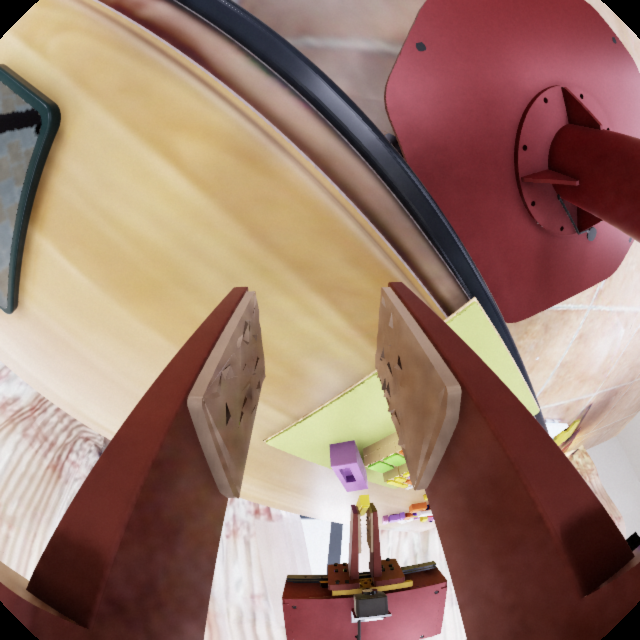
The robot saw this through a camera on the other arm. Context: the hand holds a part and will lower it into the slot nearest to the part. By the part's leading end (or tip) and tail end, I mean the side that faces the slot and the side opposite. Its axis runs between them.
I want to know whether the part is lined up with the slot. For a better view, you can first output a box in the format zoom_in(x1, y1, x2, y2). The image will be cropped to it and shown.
zoom_in(320, 440, 420, 540)
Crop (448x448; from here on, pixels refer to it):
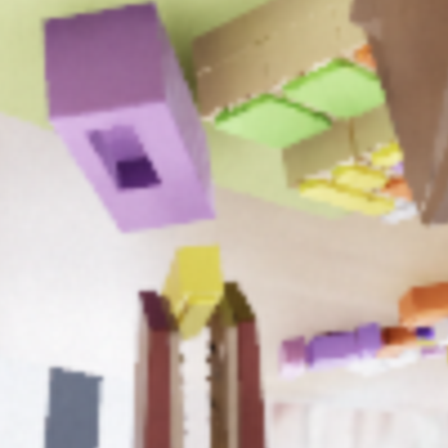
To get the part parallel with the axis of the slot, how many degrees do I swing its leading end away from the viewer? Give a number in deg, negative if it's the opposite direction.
1.3
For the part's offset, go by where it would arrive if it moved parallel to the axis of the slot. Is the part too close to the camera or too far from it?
Too far
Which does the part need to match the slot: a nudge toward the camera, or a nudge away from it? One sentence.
It needs a nudge toward the camera.
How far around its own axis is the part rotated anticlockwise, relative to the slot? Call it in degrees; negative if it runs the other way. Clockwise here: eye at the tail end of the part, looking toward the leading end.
-14.9
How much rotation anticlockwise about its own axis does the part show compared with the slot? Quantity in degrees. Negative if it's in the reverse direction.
-14.9
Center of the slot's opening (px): (125, 160)
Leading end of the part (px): (188, 269)
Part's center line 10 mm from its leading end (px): (193, 316)
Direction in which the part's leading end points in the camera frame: [-0.03, -0.62, 0.79]
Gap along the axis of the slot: 18.1 mm
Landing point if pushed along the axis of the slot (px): (179, 188)
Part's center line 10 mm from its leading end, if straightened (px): (193, 315)
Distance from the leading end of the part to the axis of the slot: 21.2 mm
